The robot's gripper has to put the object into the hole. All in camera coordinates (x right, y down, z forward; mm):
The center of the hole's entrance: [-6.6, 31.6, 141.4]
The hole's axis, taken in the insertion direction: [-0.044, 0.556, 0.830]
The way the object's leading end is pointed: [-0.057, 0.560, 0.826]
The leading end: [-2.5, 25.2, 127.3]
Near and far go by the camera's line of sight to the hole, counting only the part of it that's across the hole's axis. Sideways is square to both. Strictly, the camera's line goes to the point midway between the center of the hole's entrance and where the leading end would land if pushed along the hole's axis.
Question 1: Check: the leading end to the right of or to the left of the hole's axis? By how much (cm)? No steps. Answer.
0.4 cm right
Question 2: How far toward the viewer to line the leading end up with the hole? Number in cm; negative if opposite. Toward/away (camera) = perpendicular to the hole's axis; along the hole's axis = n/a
-0.3
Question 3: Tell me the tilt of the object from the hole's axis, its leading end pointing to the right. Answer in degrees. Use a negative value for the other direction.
-1
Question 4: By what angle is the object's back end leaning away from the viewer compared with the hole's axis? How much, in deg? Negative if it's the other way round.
0
